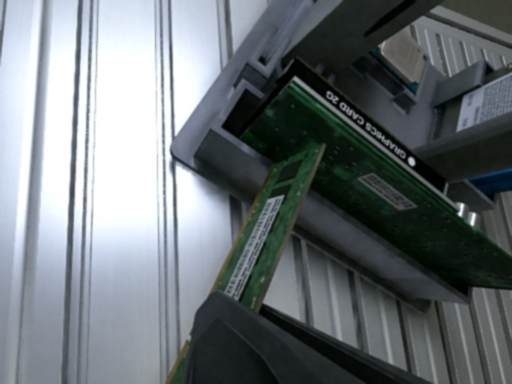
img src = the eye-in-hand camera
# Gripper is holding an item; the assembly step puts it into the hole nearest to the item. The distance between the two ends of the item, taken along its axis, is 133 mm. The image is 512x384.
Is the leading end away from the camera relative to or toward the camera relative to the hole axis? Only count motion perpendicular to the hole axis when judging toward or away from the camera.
Away

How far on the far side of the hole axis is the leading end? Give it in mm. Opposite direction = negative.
4.5

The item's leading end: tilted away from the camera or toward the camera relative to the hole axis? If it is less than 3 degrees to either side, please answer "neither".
neither

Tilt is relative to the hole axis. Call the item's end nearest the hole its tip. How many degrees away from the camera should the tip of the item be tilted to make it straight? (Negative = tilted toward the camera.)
-1.7°

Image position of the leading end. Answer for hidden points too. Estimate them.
x=295, y=156

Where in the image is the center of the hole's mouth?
x=390, y=16

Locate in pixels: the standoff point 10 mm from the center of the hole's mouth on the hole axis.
x=385, y=28

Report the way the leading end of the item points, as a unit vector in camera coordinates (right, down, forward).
[0.41, -0.82, 0.41]

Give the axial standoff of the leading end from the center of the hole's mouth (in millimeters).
92.0 mm

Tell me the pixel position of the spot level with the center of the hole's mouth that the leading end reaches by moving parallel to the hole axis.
x=361, y=16

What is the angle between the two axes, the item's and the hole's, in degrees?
1.9 degrees
